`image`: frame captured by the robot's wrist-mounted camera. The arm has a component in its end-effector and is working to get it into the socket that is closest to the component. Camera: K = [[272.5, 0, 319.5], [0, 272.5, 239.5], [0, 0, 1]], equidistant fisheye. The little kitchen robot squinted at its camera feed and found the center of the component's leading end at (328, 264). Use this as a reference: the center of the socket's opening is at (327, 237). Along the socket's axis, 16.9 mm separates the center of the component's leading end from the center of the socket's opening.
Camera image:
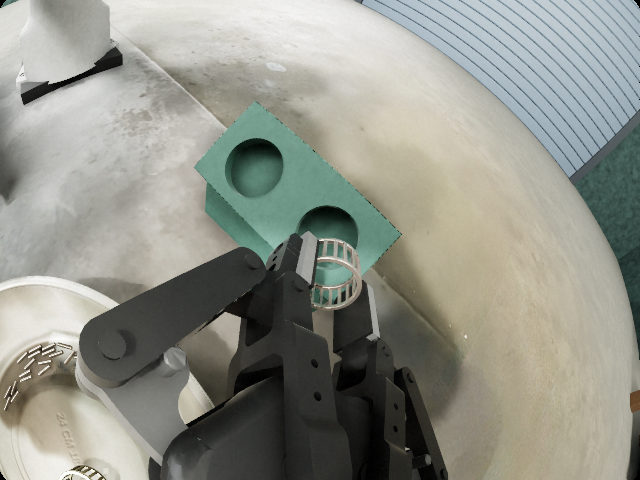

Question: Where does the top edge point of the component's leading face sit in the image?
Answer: (327, 237)
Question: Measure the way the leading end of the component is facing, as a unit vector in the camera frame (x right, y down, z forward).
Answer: [0.07, -0.51, 0.85]
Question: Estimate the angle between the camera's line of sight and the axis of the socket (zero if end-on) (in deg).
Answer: 2
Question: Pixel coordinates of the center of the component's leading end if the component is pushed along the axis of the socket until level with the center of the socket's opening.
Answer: (329, 260)
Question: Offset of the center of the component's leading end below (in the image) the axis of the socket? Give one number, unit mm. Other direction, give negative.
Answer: +13.5
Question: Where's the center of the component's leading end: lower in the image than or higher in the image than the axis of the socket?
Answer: lower
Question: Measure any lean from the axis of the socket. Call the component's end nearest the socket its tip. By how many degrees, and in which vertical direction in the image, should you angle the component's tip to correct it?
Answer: 29° down
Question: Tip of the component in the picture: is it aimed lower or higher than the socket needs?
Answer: higher
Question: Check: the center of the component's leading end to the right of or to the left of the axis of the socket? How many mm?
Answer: 1.3 mm right
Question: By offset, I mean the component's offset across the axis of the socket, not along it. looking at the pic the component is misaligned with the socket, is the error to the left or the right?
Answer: to the right
